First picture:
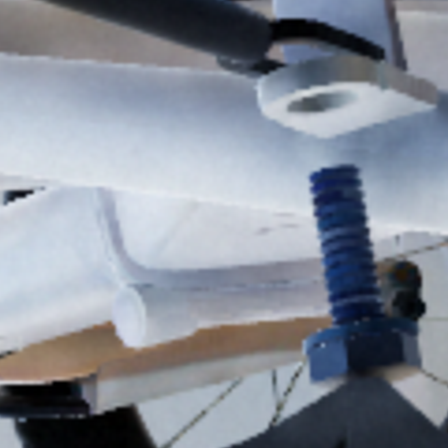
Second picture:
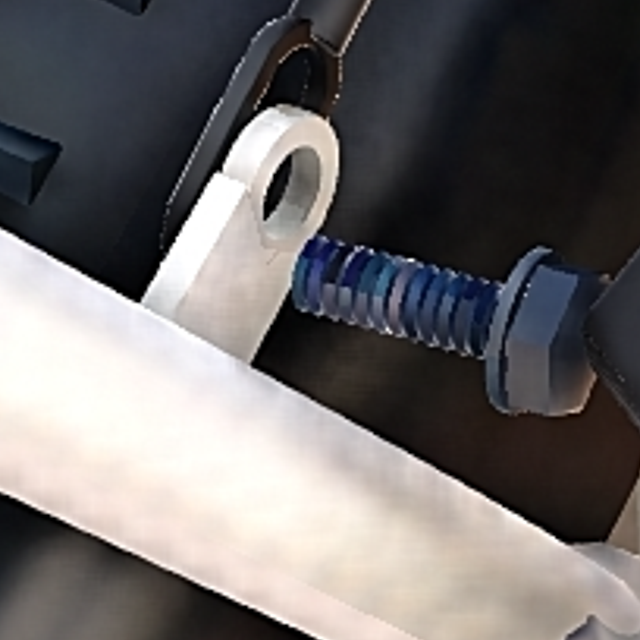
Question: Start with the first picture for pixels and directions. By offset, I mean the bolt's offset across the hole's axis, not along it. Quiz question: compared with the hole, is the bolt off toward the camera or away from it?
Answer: Away from it

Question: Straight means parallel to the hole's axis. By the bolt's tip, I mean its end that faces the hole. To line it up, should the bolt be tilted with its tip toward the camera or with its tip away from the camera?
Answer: Tilt it 7° with its tip toward the camera.
